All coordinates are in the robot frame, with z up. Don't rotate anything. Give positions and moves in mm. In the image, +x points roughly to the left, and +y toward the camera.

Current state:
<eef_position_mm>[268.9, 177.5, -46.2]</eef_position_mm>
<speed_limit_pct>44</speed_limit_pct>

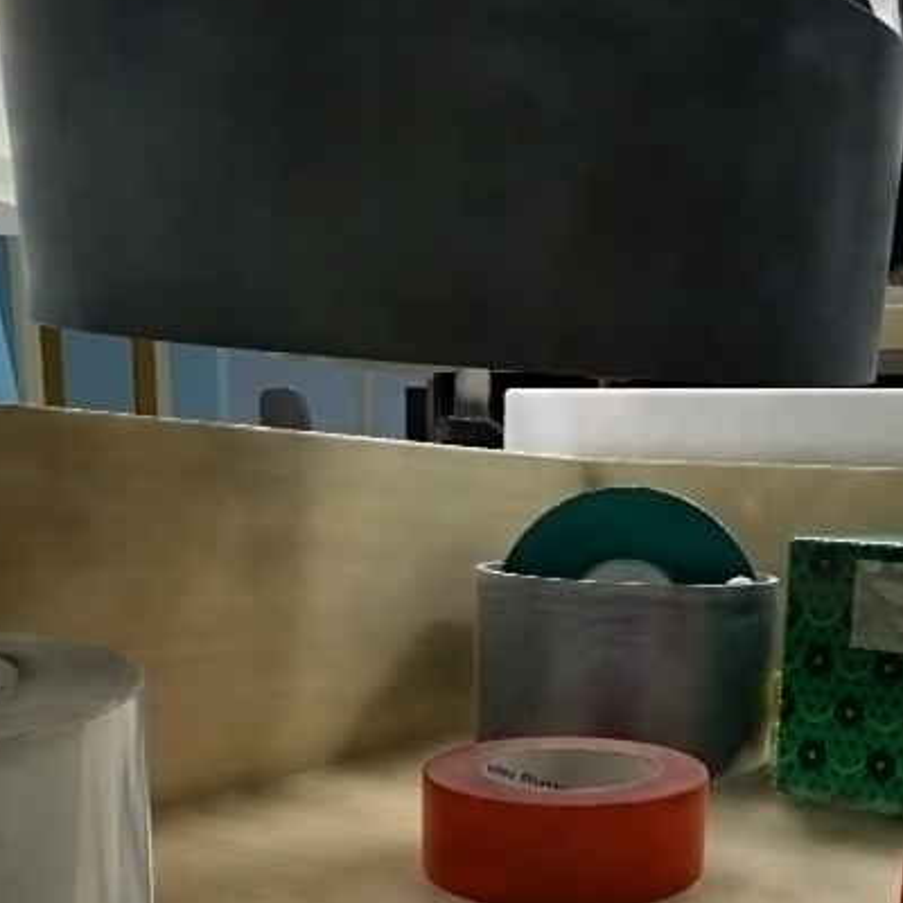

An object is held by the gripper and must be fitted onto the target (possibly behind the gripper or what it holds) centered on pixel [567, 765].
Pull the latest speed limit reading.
44%
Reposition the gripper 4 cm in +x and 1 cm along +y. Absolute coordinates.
[308.9, 187.5, -46.2]
